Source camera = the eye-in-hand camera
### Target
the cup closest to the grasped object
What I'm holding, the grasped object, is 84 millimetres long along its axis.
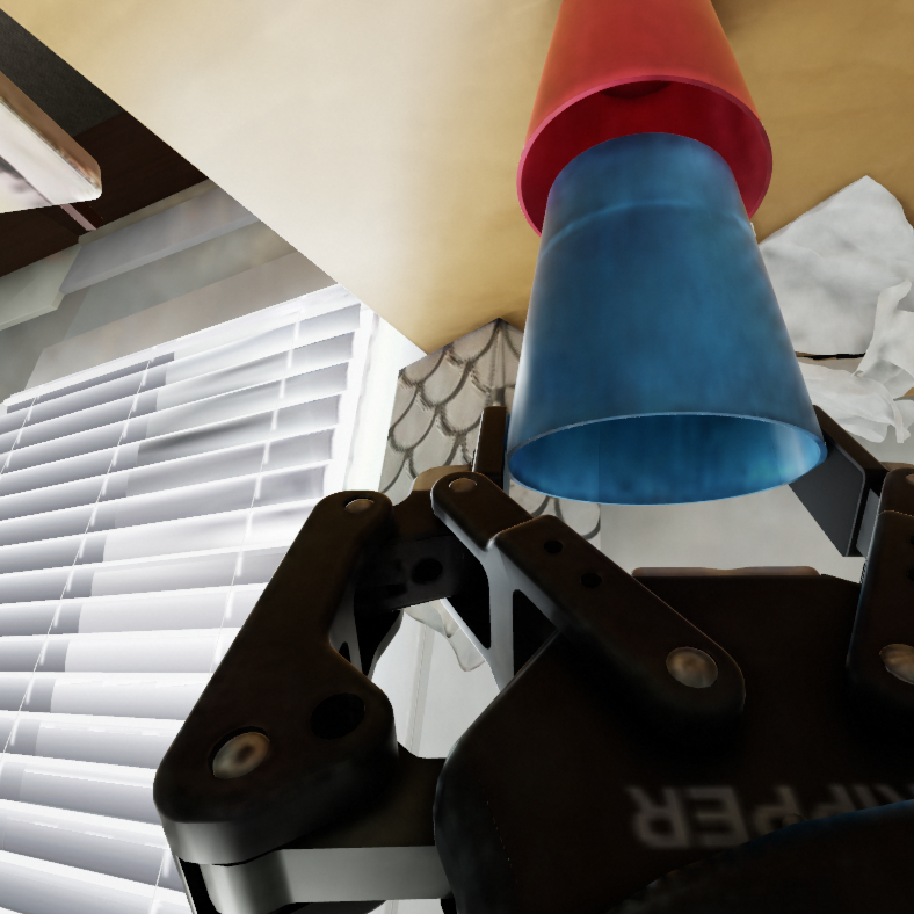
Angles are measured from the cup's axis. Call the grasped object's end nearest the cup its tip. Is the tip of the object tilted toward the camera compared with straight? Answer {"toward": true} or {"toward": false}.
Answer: {"toward": true}
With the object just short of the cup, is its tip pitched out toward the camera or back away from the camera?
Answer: Out toward the camera
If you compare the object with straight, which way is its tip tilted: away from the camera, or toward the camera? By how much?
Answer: Toward the camera, 4 degrees
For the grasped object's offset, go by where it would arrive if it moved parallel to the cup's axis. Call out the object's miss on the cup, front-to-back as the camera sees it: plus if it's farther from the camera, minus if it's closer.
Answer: +1.0 mm
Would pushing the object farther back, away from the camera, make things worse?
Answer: Yes
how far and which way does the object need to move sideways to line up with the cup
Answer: 0.7 mm right
